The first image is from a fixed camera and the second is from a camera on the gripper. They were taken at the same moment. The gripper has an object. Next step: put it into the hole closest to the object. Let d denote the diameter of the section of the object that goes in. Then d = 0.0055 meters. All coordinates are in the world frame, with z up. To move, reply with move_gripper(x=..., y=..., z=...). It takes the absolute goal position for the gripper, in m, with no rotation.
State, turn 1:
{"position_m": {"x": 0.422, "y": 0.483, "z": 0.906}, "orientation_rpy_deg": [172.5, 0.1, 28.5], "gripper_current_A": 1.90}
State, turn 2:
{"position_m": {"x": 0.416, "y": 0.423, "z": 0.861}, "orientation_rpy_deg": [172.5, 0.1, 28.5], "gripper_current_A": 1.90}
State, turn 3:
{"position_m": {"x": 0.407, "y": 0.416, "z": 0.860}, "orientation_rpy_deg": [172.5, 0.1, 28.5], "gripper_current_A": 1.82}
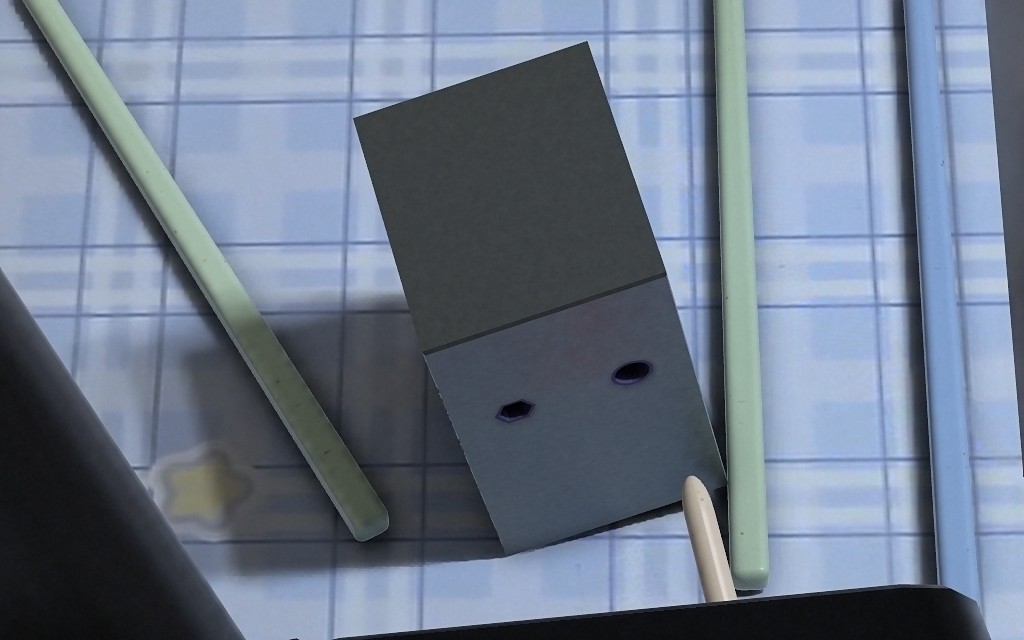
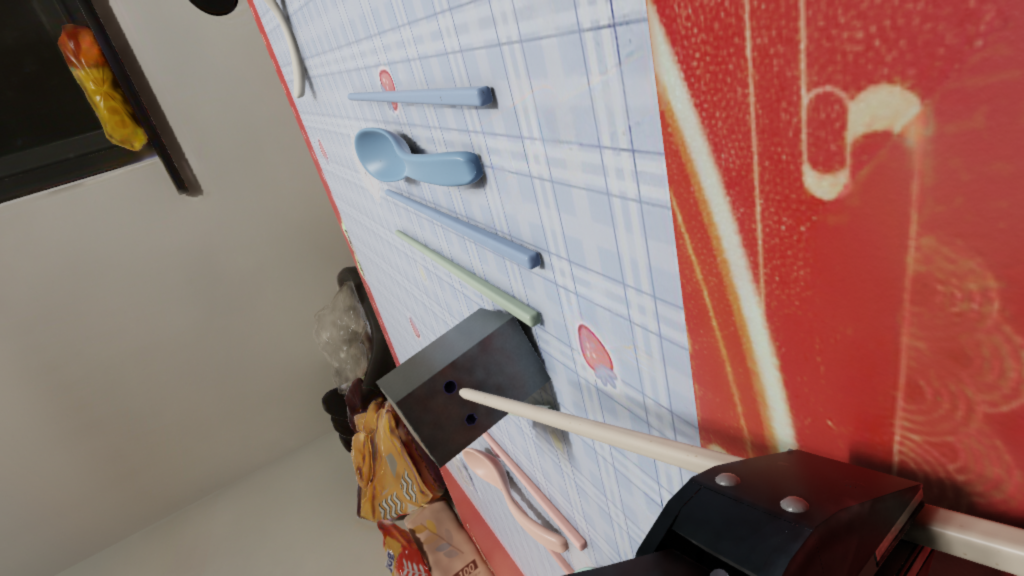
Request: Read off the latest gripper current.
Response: 1.82 A

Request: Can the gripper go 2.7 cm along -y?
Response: move_gripper(x=0.407, y=0.389, z=0.860)
